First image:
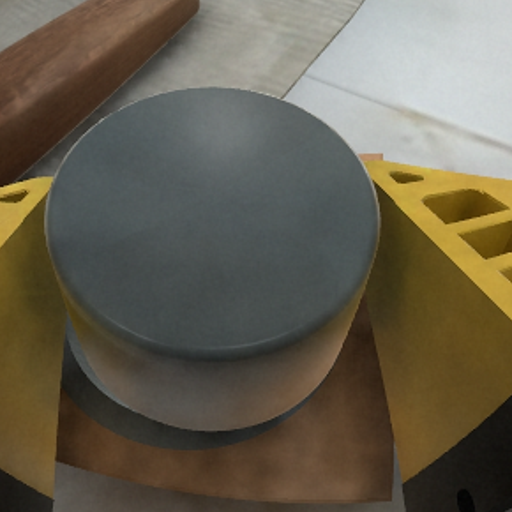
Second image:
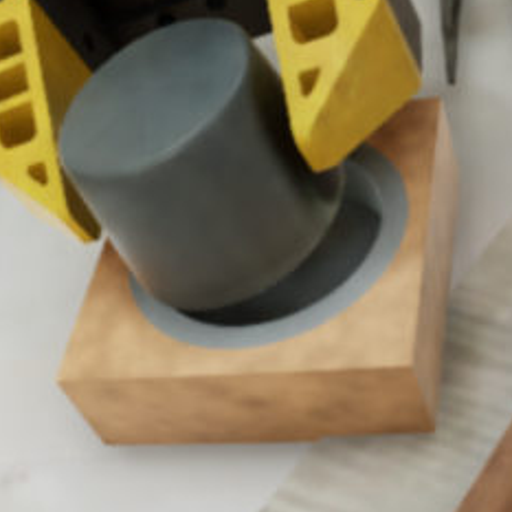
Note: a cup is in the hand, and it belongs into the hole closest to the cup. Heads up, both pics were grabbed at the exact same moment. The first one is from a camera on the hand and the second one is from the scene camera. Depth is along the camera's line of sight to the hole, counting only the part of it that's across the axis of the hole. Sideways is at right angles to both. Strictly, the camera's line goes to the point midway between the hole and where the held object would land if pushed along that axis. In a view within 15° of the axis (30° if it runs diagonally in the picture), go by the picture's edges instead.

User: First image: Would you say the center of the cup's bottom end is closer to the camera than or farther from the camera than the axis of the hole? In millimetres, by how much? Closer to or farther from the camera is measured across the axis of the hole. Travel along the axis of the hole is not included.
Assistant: closer, 6 mm

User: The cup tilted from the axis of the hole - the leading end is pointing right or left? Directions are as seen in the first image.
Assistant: left

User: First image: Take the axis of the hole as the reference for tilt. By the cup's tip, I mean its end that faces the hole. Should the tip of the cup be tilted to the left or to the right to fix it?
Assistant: The tip should be tilted to the right.
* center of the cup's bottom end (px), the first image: (211,302)
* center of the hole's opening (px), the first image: (187,296)
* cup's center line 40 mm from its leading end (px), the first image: (212,207)
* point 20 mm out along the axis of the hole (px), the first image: (169,263)
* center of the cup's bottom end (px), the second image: (235,213)
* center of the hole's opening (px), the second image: (264,230)
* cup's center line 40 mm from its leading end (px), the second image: (155,101)
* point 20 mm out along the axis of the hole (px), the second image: (238,173)
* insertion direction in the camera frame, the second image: [0.21, 0.67, 0.72]
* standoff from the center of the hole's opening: 5 mm
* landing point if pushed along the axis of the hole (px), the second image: (242,226)
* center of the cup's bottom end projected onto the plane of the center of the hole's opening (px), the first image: (214,308)
